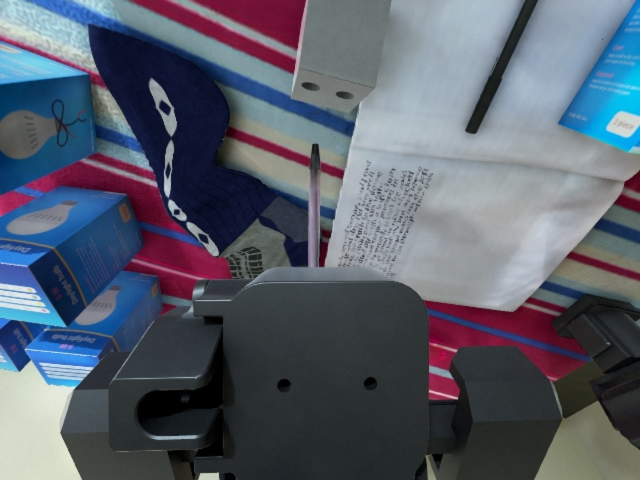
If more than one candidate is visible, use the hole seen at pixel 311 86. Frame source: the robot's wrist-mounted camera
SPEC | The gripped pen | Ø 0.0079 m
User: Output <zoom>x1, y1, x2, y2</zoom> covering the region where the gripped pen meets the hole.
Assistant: <zoom>230, 50, 380, 200</zoom>
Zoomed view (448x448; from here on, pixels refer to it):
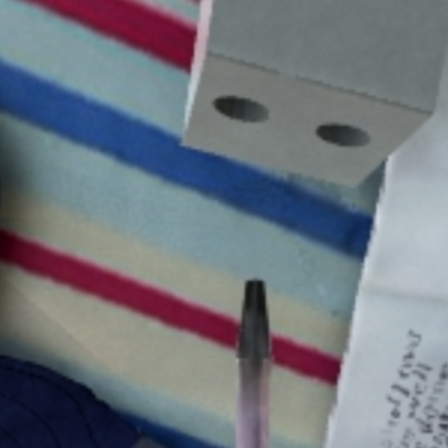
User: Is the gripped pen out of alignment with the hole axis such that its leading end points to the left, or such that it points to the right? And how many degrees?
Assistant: Left, 9°
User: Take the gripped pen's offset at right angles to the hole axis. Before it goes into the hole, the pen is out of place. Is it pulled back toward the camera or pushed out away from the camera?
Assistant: Pushed out
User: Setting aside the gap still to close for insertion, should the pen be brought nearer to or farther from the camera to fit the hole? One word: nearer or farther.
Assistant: nearer
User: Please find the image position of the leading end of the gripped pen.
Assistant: (255, 276)
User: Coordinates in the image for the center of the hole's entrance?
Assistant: (242, 109)
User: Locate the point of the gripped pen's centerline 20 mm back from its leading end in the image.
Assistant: (253, 373)
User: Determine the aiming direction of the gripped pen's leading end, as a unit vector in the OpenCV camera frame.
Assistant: [0.02, -0.98, -0.20]
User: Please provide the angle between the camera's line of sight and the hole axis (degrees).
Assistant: 70°
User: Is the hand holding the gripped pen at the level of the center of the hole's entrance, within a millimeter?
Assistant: No
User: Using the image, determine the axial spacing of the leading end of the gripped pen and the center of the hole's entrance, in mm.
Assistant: 29.3 mm
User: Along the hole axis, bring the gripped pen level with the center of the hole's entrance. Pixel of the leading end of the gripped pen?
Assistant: (278, 129)
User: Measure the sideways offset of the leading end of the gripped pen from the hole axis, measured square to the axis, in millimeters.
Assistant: 10.1 mm
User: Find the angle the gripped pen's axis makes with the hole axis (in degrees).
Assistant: 9°
